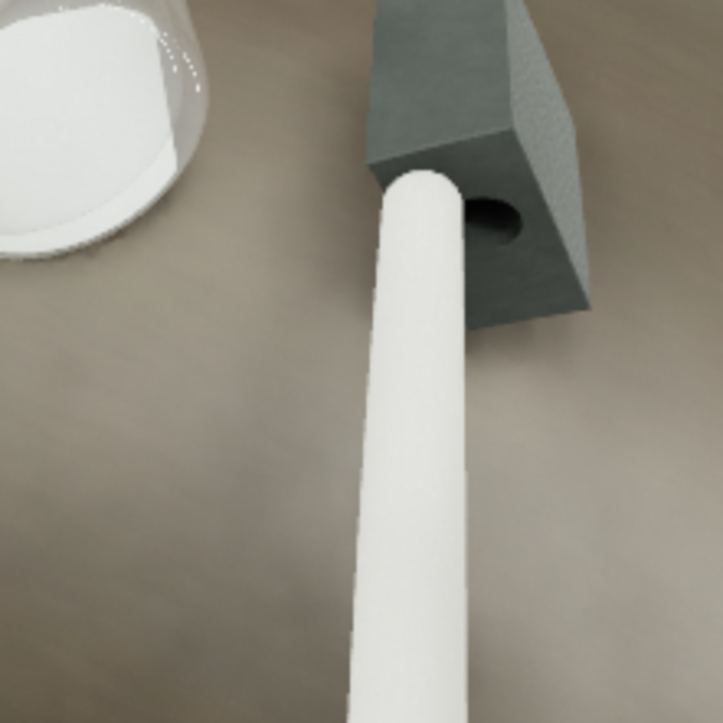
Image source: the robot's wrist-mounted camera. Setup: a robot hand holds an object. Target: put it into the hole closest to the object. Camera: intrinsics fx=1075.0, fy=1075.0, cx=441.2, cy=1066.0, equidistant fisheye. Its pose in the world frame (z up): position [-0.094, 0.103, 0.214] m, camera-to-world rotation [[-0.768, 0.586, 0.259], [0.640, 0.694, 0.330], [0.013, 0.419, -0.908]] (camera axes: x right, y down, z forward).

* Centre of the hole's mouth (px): (482, 224)
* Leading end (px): (422, 193)
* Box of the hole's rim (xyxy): [442, 197, 522, 249]
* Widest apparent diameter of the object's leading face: 70 px
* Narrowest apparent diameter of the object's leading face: 52 px
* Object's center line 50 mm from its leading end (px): (415, 429)
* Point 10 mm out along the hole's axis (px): (483, 269)
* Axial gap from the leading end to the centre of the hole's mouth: 1.5 mm
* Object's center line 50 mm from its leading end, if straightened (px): (418, 469)
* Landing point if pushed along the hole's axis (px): (423, 186)
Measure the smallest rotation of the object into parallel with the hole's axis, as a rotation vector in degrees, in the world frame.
[-7, 6, 0]
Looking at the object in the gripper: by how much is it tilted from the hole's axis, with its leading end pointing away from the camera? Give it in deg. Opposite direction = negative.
9
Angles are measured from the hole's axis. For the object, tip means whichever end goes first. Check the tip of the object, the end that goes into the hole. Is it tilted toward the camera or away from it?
Away from it
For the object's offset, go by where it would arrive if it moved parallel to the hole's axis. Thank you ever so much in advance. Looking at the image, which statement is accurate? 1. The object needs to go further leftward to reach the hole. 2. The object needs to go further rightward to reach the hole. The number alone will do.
2
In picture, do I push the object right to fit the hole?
Yes
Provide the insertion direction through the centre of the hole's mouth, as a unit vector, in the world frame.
[-0.58, -0.69, -0.43]
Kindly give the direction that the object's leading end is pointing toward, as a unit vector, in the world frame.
[-0.54, -0.62, -0.57]
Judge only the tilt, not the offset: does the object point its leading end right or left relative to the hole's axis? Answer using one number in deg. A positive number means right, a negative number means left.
0
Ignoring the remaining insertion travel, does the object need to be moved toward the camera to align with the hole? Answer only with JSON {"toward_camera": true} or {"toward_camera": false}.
{"toward_camera": false}
